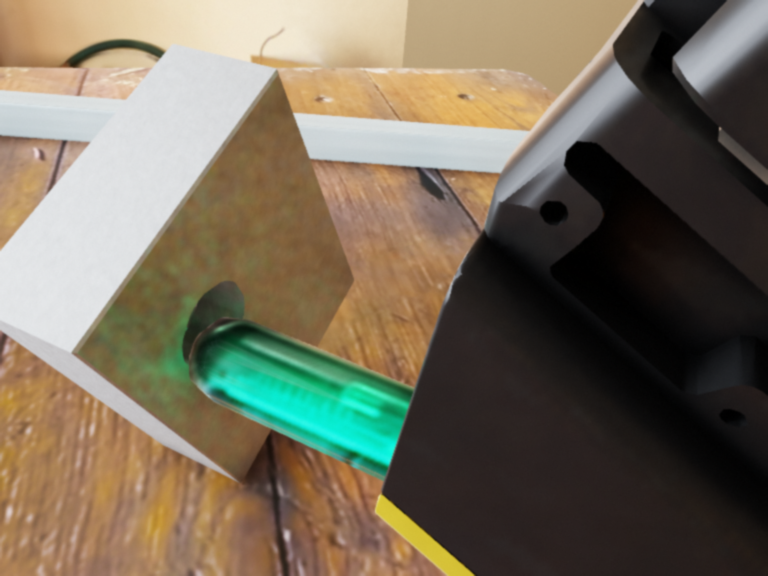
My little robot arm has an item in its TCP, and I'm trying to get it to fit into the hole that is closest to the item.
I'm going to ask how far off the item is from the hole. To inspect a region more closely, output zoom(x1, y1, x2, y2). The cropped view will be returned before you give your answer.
zoom(60, 160, 400, 500)
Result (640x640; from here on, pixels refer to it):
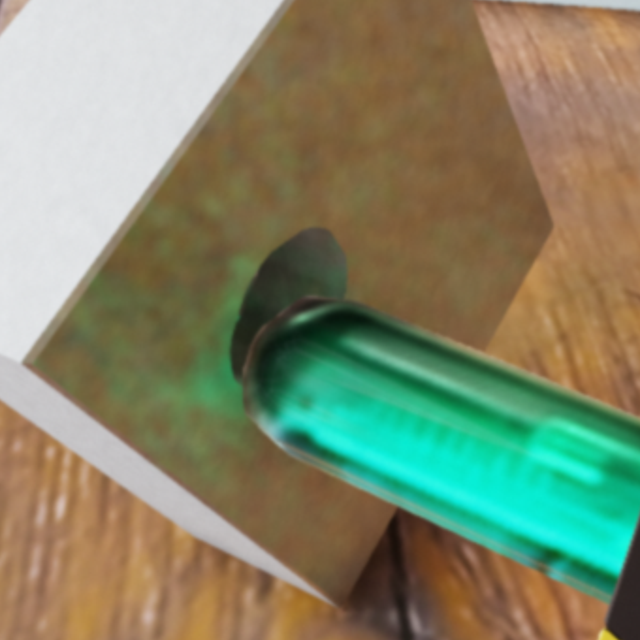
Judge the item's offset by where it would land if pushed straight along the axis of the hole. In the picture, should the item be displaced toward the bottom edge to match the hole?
No
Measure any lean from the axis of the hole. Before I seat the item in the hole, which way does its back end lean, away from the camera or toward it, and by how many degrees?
Away from the camera, by 2 degrees.
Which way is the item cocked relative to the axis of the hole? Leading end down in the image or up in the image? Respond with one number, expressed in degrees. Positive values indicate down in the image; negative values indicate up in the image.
-1
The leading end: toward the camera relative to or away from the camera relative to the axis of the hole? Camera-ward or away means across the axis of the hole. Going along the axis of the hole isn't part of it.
toward
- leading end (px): [268, 352]
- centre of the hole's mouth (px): [292, 313]
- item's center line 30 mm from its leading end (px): [495, 453]
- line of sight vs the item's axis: 60°
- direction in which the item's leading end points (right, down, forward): [-0.89, -0.33, 0.31]
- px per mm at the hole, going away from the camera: 4.5
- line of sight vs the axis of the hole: 58°
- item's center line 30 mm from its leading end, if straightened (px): [494, 448]
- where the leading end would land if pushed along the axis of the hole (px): [259, 348]
